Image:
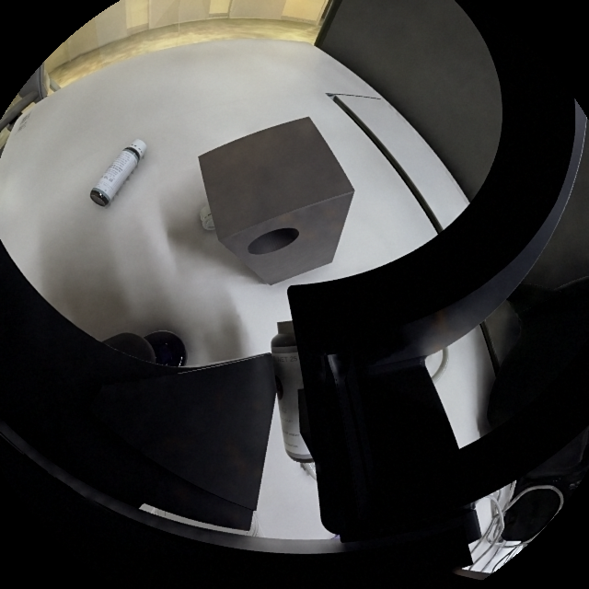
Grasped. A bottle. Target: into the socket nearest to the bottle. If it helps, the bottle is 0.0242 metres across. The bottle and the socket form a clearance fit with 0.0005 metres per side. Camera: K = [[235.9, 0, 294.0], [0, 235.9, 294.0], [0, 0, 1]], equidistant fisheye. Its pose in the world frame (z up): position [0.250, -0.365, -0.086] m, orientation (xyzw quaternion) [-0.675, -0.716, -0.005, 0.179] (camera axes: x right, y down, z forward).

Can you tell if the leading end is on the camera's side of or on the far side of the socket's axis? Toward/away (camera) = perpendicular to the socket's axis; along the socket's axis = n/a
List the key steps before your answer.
Leading end at (293, 320), socket at (273, 242)
Gap along the axis ≈ 36.4 mm
Pushed straight in, it lands at (268, 250)
Its miss has a component of 6.5 px away from the camera
Scale that way ≈ 0.73 px/mm
Offset = 6.5 / 0.73 = 8.9 mm
Final answer: far side
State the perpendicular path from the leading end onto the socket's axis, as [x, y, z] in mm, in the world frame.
[-0.3, 0.8, 9.6]
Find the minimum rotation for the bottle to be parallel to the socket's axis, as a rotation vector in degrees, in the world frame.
[2, -5, 13]
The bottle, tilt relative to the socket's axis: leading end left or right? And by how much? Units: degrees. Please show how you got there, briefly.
Leading end at (293, 320)
50 mm back along its center line: (305, 419)
If it were straight, that would be at (329, 415)
The difference has a component of 24.1 px left
At about 2.04 px/mm, that's 24.1 / 2.04 = 11.8 mm
Its tail end leans asin(11.8 / 50) = 14° that way, so its leading end points right
Final answer: 14 degrees right
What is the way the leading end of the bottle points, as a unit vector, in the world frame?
[-0.98, -0.17, 0.09]
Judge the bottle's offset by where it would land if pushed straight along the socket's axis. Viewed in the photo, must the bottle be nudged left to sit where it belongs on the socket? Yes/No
No
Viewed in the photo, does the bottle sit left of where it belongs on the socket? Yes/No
Yes
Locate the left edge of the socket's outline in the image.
(248, 251)
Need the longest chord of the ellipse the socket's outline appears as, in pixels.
54
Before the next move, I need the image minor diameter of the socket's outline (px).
20
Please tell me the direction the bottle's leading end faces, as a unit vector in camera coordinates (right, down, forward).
[-0.11, -0.99, 0.11]
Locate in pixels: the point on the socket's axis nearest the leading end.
(301, 316)
